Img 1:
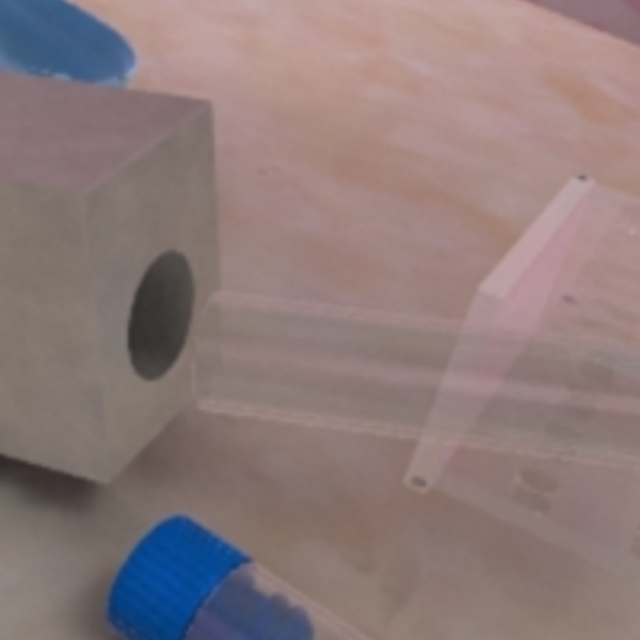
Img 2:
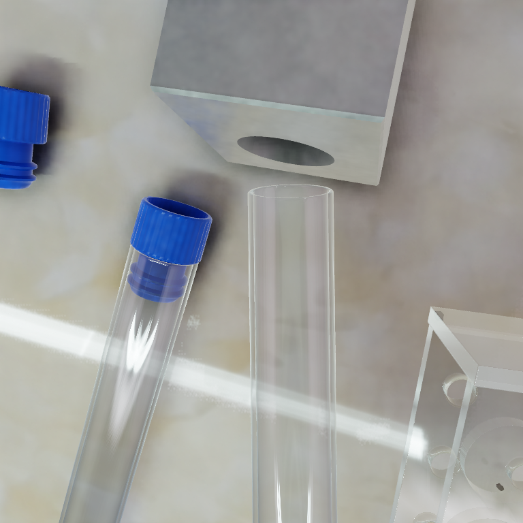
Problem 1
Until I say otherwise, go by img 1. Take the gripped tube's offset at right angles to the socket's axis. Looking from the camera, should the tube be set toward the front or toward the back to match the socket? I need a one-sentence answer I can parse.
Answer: It should be set toward the front.

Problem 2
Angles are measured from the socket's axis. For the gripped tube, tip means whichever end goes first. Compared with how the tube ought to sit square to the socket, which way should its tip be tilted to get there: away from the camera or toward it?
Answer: Away from the camera

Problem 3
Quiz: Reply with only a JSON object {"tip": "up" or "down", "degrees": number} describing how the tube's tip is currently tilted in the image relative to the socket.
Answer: {"tip": "down", "degrees": 5}

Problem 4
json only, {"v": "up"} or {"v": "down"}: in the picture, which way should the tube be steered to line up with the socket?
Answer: {"v": "up"}
